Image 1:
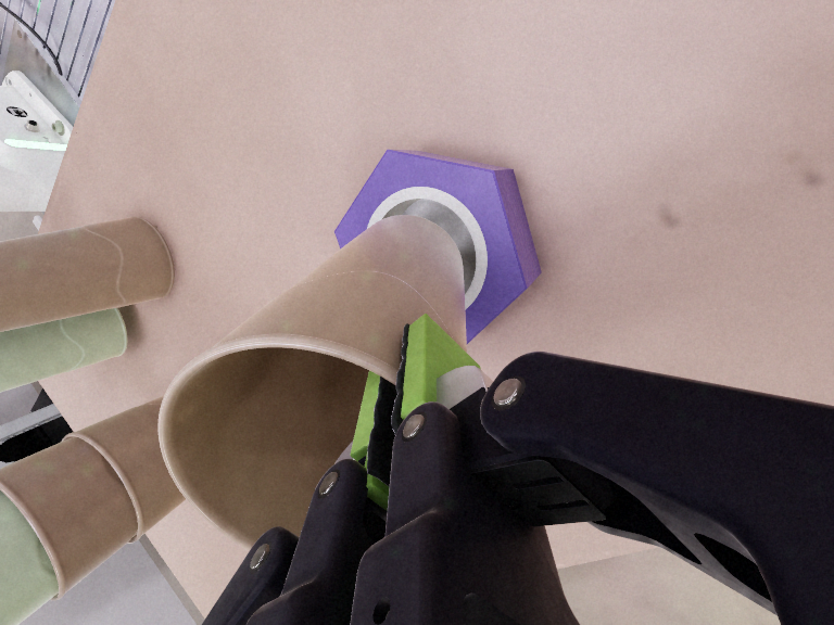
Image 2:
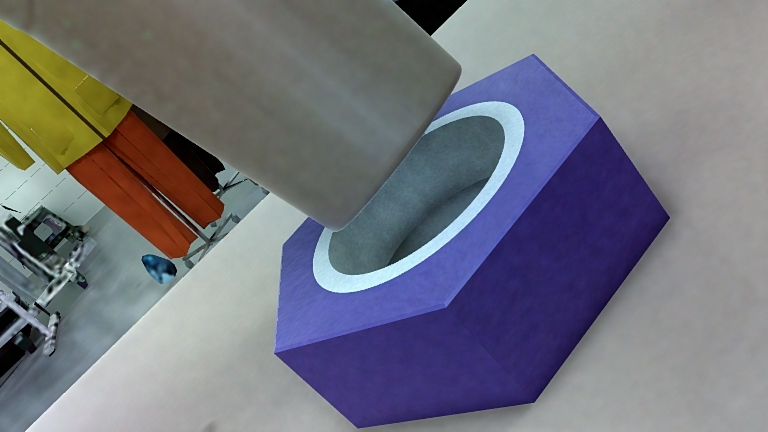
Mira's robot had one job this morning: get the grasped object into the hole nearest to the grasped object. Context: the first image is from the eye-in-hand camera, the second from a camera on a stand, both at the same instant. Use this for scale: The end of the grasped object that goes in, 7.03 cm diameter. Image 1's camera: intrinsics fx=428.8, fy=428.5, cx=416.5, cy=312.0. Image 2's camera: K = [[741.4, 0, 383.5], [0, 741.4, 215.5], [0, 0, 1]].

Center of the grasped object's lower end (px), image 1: [407, 268]
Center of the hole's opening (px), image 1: [421, 257]
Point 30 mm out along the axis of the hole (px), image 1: [398, 267]
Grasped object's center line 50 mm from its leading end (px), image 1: [391, 304]
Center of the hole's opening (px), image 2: [412, 191]
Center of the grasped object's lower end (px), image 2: [399, 151]
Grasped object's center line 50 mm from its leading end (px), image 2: [273, 53]
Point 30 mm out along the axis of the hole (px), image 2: [353, 124]
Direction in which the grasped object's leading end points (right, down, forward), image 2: [0.79, 0.60, 0.12]
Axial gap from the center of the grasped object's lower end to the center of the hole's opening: 12 mm
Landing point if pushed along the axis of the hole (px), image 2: [421, 178]
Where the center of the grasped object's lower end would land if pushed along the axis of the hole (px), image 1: [417, 264]

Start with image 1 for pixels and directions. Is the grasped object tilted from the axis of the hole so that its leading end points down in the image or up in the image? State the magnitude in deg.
Up, 15°

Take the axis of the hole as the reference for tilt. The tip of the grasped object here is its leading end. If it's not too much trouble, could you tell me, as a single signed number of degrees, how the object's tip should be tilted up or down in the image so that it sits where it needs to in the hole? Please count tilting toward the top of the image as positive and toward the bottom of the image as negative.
-15°

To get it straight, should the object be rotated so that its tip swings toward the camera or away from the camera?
Toward the camera

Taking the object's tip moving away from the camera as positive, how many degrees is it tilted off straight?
13°

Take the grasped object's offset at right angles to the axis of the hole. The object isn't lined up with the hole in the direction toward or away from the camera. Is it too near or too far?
Too far

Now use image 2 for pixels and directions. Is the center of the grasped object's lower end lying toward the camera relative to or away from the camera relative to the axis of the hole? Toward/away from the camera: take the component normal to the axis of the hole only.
Away

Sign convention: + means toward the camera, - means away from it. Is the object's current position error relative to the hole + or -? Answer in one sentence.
The error is -.
